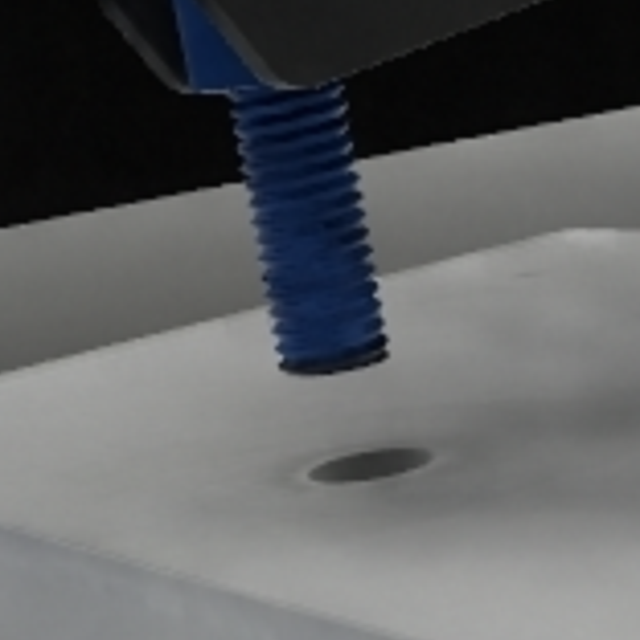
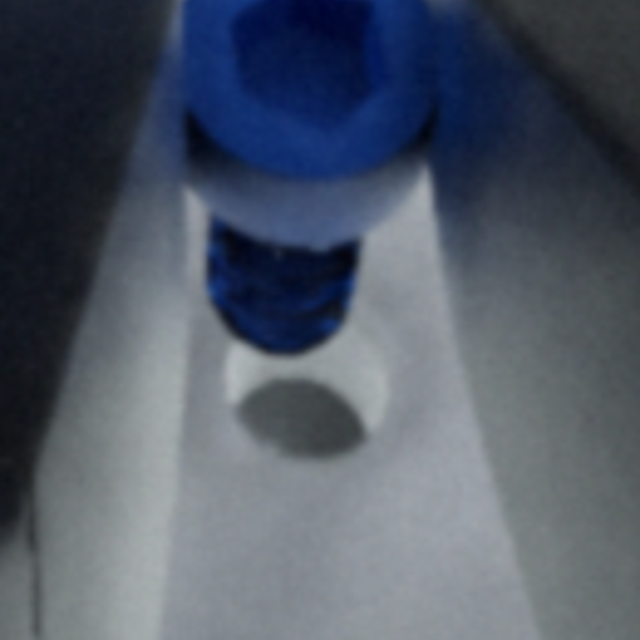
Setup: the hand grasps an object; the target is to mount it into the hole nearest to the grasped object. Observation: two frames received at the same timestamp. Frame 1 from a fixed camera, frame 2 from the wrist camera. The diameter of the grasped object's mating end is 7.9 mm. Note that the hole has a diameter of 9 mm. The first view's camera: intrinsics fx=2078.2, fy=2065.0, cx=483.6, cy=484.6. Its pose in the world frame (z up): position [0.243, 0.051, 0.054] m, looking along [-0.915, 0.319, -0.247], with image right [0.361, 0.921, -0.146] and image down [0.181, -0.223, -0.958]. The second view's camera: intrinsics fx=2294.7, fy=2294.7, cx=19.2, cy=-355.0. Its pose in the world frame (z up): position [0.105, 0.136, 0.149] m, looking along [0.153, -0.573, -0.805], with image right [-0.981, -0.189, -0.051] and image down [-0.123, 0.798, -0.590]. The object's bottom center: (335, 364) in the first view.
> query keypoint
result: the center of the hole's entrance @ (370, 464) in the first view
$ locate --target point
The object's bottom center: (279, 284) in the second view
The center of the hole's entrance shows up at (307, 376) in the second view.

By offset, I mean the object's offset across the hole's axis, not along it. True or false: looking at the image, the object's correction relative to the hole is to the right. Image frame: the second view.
True
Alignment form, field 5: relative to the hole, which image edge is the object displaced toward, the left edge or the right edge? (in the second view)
Left edge
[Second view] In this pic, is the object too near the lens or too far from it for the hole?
Too far
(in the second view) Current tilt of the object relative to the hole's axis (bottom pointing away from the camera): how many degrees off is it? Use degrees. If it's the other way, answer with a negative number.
-1
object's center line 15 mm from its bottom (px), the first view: (296, 151)
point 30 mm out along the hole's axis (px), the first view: (300, 44)
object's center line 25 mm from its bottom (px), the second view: (304, 78)
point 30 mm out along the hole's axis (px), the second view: (340, 158)
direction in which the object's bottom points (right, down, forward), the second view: [0.05, 0.60, 0.80]
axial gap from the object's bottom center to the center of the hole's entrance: 8.1 mm
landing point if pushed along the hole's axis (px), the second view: (273, 336)
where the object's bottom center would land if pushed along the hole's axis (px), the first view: (354, 475)
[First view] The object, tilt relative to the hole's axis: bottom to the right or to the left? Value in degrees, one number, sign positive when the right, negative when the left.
1
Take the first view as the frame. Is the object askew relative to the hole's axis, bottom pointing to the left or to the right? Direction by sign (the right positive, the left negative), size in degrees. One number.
1
